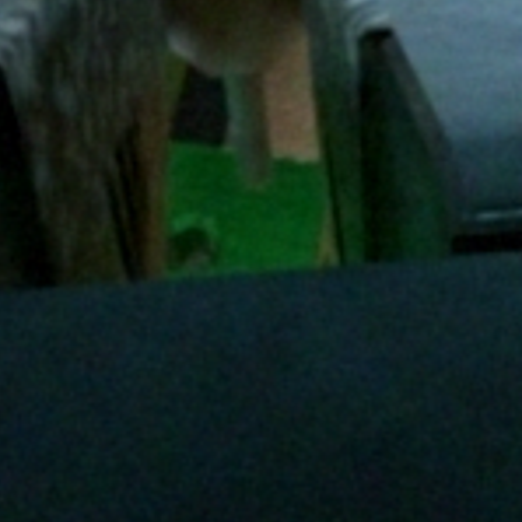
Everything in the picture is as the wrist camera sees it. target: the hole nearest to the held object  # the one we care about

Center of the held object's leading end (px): (258, 185)
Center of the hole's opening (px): (190, 244)
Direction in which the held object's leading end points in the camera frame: [0.07, 0.63, 0.77]
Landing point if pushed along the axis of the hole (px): (261, 200)
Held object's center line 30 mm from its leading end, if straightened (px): (234, 62)

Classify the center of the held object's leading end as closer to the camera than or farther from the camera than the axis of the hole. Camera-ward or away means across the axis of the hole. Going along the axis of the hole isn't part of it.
Farther

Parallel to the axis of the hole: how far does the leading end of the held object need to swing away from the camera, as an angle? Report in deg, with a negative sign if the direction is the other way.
6

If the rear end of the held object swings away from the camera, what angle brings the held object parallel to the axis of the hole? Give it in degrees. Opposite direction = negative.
-6
